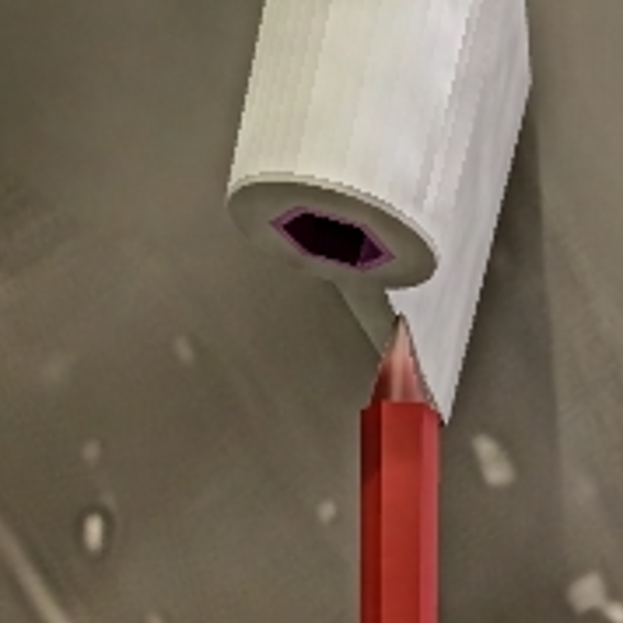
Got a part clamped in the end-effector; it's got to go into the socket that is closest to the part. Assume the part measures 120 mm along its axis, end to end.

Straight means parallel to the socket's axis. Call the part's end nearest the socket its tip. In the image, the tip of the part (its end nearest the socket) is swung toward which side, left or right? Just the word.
left
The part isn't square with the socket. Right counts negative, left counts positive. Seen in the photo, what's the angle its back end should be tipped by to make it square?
13°
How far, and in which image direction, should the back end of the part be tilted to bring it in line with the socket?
13° to the left
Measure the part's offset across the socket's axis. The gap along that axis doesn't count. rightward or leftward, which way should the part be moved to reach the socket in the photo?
leftward
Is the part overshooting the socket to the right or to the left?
right
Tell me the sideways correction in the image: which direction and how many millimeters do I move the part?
Left, 8.3 mm
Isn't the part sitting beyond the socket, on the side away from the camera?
Yes
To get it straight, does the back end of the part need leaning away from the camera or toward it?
Away from the camera
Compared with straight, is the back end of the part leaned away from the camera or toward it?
Toward the camera
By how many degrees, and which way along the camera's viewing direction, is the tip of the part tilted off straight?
3° away from the camera
